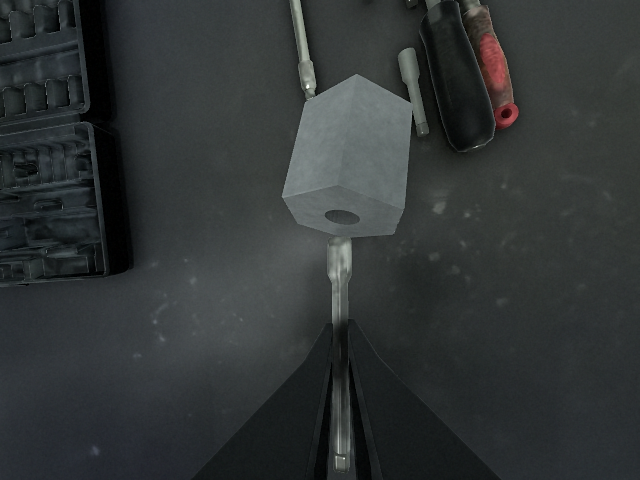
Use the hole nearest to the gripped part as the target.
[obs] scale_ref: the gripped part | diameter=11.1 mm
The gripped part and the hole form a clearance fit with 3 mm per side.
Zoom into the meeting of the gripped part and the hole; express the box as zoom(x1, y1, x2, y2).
zoom(250, 180, 400, 330)
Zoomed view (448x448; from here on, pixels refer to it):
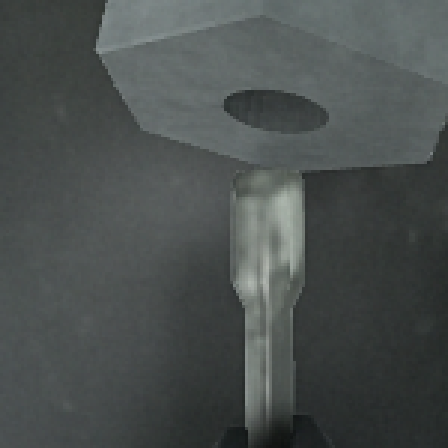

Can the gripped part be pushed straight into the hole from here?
No. Swing the gripped part's rear end 10° left and 10° towards the camera, pivoting on its leading end. Then push it straight in.

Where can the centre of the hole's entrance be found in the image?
(275, 112)

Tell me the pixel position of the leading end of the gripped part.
(267, 171)

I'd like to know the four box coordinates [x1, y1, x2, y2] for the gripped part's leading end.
[231, 166, 302, 177]

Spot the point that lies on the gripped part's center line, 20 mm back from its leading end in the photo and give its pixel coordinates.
(268, 301)

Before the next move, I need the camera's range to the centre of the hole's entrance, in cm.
12.0 cm

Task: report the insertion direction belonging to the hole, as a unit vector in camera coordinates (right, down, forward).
[0.17, -0.94, 0.30]

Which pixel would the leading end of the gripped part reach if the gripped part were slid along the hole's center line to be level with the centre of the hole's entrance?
(276, 111)

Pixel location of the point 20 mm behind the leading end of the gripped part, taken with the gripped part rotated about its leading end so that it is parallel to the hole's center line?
(246, 297)
